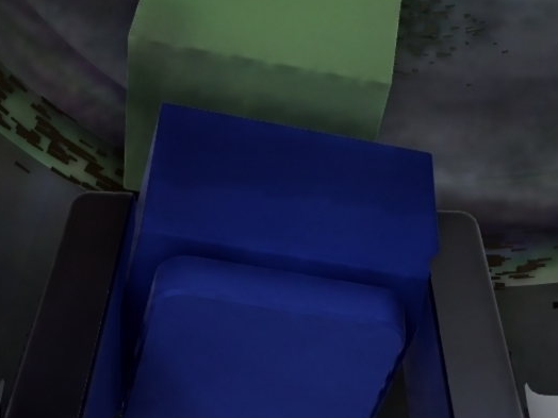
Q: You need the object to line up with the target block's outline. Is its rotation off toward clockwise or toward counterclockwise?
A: It's off toward clockwise.

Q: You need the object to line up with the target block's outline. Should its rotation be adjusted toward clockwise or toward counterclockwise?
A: It should be adjusted toward counterclockwise.

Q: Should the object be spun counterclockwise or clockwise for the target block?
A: Counterclockwise

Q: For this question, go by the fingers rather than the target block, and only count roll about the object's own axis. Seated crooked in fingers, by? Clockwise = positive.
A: +10°

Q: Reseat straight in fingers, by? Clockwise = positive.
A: -10°

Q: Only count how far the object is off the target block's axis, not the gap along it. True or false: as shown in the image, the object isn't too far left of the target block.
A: True

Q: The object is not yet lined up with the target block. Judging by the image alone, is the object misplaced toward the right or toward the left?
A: Toward the right

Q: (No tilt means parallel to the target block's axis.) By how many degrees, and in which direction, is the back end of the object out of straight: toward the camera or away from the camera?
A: 8°, toward the camera

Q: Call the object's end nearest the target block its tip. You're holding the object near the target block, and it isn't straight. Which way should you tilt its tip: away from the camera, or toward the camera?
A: toward

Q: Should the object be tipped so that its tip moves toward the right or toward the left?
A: Its tip should move toward the right.
